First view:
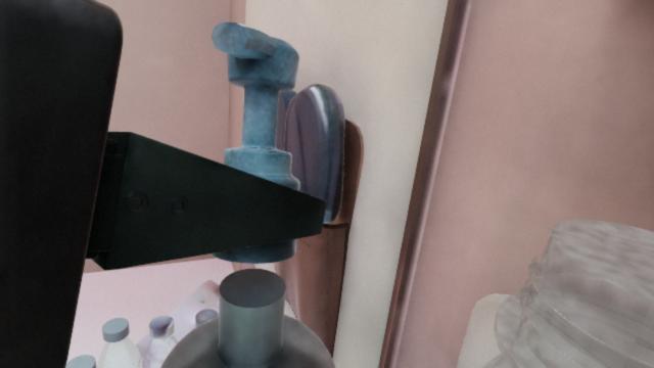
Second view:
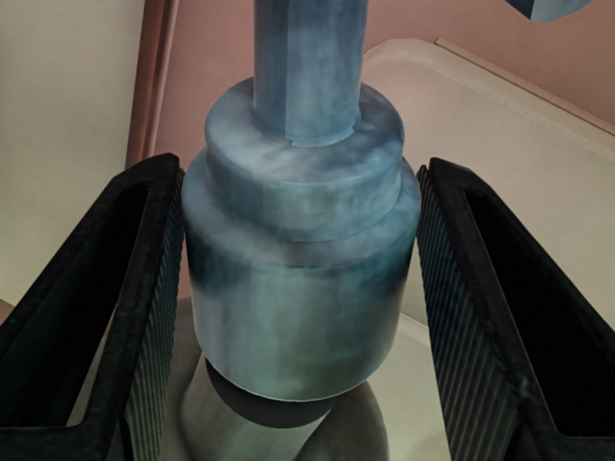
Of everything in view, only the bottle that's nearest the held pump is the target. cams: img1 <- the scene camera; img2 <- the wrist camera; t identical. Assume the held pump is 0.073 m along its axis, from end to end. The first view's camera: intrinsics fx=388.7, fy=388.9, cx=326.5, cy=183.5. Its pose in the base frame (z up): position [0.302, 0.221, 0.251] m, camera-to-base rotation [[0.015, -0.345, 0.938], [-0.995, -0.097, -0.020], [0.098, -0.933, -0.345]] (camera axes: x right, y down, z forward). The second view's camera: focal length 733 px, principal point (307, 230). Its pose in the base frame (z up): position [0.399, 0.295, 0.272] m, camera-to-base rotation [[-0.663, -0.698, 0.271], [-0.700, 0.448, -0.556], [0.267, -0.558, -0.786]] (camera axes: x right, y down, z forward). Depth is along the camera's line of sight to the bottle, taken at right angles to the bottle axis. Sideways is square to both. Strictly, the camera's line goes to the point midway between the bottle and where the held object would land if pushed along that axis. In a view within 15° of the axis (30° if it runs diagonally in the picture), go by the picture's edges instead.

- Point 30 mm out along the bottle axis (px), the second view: (331, 260)
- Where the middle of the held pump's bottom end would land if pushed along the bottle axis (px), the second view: (274, 356)
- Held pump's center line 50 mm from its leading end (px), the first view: (260, 108)
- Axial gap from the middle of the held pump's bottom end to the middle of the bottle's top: 14 mm
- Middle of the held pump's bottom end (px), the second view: (295, 317)
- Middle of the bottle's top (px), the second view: (277, 357)
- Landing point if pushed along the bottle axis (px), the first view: (252, 285)
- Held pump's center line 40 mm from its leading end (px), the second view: (306, 85)
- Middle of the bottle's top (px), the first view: (253, 286)
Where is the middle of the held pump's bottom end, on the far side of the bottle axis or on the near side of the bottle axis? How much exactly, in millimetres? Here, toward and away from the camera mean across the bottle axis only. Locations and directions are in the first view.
Far side, 1 mm
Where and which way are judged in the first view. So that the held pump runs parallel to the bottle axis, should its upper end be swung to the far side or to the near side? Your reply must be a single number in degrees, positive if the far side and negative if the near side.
-17
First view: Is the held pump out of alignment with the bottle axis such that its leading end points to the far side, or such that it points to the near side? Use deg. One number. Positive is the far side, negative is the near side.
-17
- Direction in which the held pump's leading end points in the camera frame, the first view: [-0.06, 1.00, 0.06]
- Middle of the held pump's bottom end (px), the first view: (253, 252)
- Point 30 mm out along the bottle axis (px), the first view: (256, 210)
